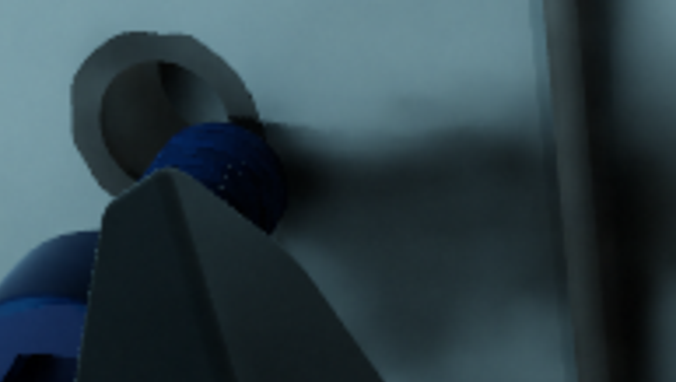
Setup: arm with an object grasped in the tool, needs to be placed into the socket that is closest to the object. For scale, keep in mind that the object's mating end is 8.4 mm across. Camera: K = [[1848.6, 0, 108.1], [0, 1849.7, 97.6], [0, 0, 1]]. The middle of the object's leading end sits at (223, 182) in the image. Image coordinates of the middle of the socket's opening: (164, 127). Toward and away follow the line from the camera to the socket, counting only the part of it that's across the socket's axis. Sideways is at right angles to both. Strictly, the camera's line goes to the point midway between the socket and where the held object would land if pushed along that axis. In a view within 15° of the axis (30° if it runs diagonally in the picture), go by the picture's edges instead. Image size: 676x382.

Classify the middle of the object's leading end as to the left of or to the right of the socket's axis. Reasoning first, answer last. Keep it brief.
Leading end at (223, 182), socket at (164, 127)
Gap along the axis ≈ 2.0 mm
Pushed straight in, it lands at (234, 170)
Its miss has a component of 79.3 px to the right
Scale that way ≈ 16.21 px/mm
Offset = 79.3 / 16.21 = 4.9 mm
=> Right
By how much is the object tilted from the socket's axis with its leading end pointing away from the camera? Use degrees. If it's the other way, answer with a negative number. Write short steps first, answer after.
If it were straight, the object would be seen about 31° from end-on
It's seen about 28° from end-on
Its back end leans 31 - 28 = 3° nearer to the camera, so its leading end points further from the camera
=> 3
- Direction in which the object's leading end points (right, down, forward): [0.33, -0.34, 0.88]
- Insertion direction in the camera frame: [0.40, -0.34, 0.85]
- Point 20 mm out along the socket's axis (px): (22, 261)
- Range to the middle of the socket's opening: 11.5 cm
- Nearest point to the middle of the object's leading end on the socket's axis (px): (152, 139)
